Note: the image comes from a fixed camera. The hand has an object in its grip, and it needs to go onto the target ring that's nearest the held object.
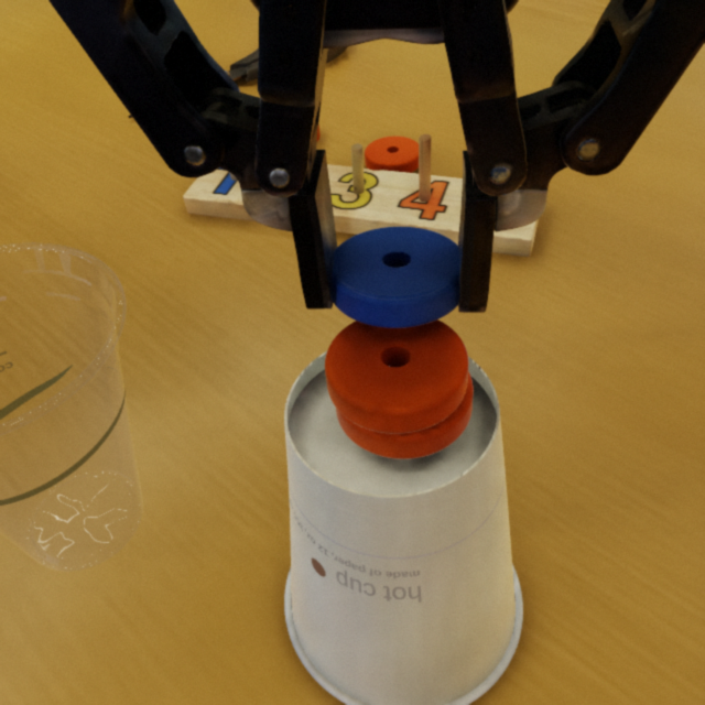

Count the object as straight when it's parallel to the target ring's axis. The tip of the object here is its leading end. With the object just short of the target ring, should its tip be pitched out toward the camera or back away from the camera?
Back away from the camera
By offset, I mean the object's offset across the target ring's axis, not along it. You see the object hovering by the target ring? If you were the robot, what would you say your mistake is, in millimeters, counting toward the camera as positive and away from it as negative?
-21 mm
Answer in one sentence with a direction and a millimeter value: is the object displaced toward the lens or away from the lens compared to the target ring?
It is displaced 21 mm away from the lens.
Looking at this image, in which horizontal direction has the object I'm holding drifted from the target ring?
To the right.
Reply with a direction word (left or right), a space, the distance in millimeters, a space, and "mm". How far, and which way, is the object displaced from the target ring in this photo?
right 1 mm
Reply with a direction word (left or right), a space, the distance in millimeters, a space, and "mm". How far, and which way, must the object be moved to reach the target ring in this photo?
left 1 mm
